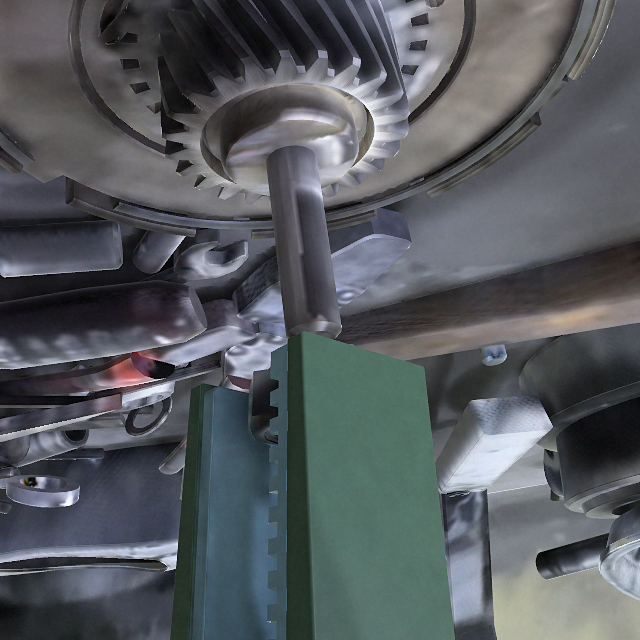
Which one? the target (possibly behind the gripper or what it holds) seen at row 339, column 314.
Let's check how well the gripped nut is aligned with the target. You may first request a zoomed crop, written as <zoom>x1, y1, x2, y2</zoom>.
<zoom>210, 280, 400, 470</zoom>
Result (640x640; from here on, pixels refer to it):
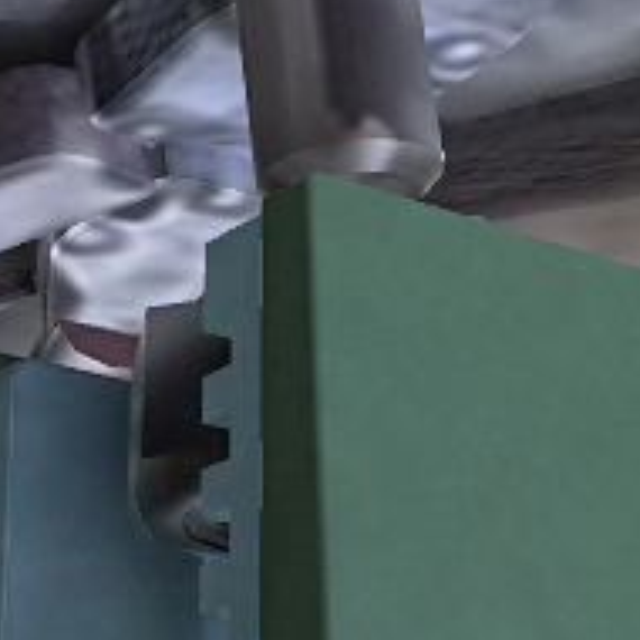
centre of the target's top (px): (351, 199)
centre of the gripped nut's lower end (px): (316, 352)
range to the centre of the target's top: 12.4 cm
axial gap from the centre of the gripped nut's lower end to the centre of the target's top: 7 mm
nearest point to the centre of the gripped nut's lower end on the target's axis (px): (370, 336)
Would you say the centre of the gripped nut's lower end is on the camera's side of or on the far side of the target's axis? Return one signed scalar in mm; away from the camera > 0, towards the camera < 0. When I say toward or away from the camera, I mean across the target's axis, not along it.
+1
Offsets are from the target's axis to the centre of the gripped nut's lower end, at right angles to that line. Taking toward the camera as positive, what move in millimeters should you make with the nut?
1 mm
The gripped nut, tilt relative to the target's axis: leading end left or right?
right
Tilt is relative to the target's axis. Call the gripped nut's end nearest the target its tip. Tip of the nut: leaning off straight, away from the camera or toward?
Away
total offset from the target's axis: 3 mm
